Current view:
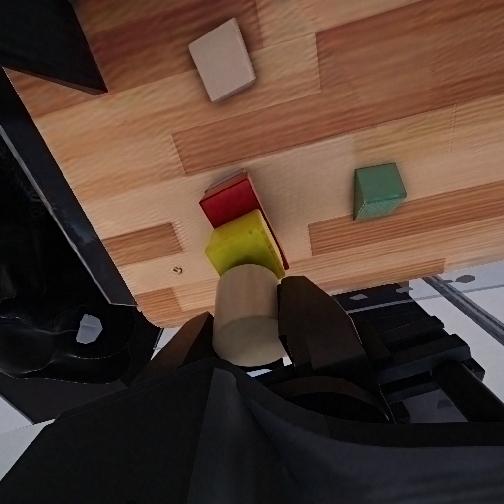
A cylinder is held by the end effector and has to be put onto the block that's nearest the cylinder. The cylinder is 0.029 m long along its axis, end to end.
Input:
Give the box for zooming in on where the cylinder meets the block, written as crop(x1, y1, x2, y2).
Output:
crop(130, 200, 320, 390)
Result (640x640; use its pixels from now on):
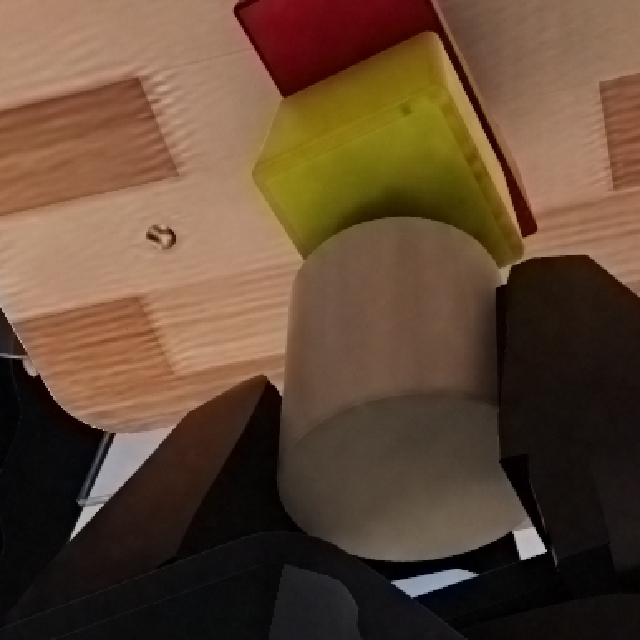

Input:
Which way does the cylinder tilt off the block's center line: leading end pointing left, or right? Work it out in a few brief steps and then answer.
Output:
Leading end at (397, 301)
20 mm back along its center line: (409, 418)
If it were straight, that would be at (396, 405)
The difference has a component of 12.8 px right
At about 8.78 px/mm, that's 12.8 / 8.78 = 1.5 mm
Its tail end leans asin(1.5 / 20) = 4° that way, so its leading end points left
So: Left

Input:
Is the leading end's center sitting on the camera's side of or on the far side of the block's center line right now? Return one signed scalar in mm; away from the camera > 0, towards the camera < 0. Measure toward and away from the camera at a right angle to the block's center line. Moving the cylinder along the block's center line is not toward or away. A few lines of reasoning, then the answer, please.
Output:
Leading end at (397, 301), block at (390, 220)
Gap along the axis ≈ 5.3 mm
Pushed straight on, it lands at (397, 279)
Its miss has a component of 58.8 px away from the camera
Scale that way ≈ 6.14 px/mm
Offset = 58.8 / 6.14 = 9.6 mm
So: 9.6

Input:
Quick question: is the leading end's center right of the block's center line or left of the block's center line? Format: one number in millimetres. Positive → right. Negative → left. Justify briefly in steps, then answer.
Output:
Leading end at (397, 301), block at (390, 220)
Gap along the axis ≈ 5.3 mm
Pushed straight on, it lands at (397, 279)
Its miss has a component of 7.8 px right
Scale that way ≈ 7.18 px/mm
Offset = 7.8 / 7.18 = 1.1 mm
So: 1.1

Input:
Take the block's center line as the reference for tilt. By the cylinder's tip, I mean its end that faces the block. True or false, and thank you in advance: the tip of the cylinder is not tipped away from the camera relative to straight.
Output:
True

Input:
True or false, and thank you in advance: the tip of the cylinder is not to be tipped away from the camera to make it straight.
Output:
False

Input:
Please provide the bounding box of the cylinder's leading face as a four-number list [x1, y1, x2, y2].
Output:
[289, 214, 502, 377]

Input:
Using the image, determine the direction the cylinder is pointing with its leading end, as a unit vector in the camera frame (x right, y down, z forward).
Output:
[-0.08, -0.54, 0.84]
